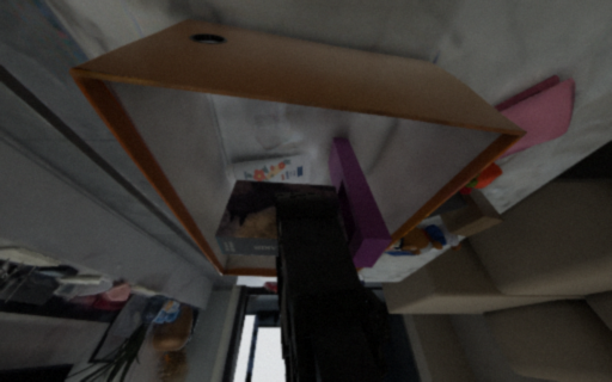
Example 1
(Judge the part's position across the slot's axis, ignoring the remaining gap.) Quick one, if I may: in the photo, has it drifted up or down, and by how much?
Down, 7 mm

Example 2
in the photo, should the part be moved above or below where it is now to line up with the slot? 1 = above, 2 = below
1
